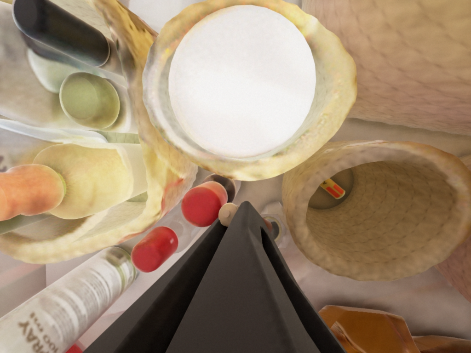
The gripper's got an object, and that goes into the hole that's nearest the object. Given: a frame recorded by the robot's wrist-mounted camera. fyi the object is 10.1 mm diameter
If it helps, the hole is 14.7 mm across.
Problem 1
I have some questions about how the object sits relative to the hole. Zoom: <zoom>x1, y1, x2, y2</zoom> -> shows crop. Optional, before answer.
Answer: <zoom>230, 190, 330, 290</zoom>
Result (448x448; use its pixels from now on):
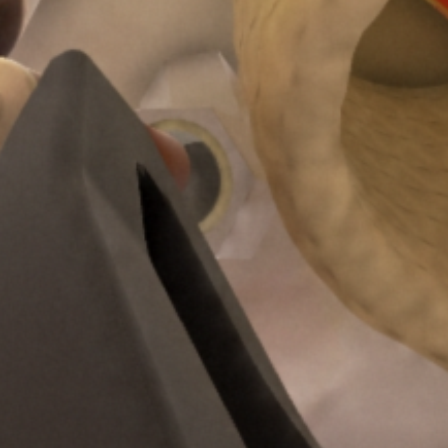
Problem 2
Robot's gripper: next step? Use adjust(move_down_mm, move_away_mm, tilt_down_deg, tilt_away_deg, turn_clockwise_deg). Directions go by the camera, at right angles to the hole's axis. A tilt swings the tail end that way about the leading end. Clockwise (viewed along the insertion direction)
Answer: adjust(0.7, 1.7, 2, -1, 0)
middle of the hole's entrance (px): (173, 179)
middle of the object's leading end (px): (156, 169)
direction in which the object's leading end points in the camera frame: [0.50, 0.37, 0.78]
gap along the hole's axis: 11.7 mm
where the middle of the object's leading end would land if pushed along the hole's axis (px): (185, 177)
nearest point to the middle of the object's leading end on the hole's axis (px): (144, 171)
